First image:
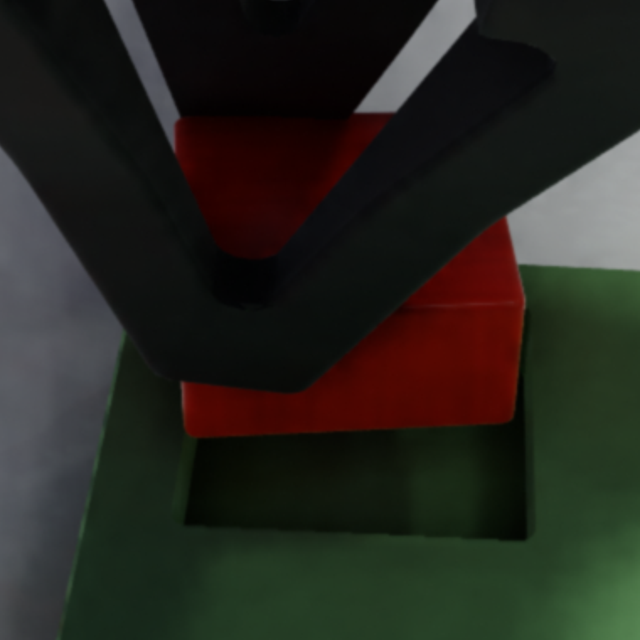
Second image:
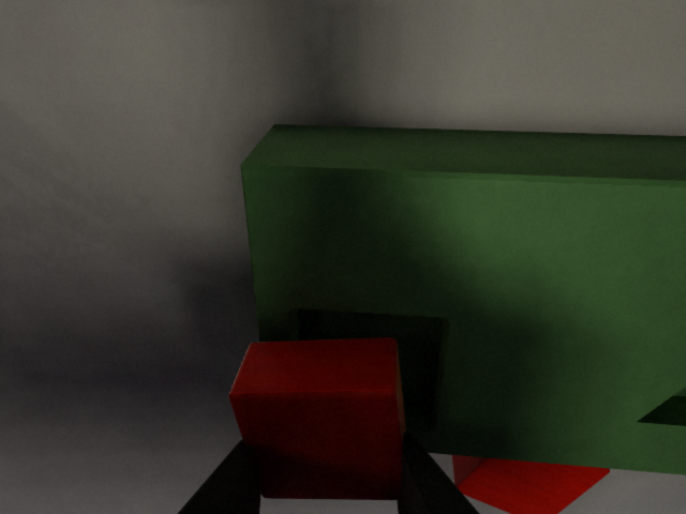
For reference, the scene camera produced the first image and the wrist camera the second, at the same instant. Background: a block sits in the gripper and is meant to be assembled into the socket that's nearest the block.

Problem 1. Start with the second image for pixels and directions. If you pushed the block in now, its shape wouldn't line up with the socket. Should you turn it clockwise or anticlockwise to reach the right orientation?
Turn it clockwise.
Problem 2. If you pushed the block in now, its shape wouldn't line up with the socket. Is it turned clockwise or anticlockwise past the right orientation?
It's turned anticlockwise past it.
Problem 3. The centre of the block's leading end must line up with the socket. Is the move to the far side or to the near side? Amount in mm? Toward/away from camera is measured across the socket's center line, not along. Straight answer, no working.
3 mm to the near side
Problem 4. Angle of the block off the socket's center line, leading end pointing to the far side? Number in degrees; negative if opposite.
0
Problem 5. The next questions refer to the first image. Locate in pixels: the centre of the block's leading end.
(339, 325)
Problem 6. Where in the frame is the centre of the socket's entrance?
(362, 406)
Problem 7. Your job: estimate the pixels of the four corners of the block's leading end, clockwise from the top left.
(179, 233), (474, 223), (516, 426), (184, 442)
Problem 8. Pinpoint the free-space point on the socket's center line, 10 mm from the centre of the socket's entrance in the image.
(364, 331)
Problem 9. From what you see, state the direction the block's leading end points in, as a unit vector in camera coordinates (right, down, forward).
[-0.06, 0.75, 0.66]
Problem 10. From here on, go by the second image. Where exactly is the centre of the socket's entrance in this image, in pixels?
(366, 373)
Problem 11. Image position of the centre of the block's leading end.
(331, 393)
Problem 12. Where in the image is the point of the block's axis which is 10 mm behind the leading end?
(325, 429)
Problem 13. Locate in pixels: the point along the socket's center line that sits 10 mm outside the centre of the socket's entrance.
(363, 407)
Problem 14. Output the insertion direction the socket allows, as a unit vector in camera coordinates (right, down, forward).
[0.10, -0.50, 0.86]
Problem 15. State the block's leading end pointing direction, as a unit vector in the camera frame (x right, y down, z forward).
[0.10, -0.50, 0.86]
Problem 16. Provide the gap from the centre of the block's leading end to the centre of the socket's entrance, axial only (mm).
4
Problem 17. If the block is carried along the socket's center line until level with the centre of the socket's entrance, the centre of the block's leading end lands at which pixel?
(333, 380)
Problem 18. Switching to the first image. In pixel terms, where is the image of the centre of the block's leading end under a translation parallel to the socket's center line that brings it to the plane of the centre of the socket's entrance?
(339, 355)
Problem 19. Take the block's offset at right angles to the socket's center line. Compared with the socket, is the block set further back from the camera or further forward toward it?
Further back
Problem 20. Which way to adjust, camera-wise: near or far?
Near.
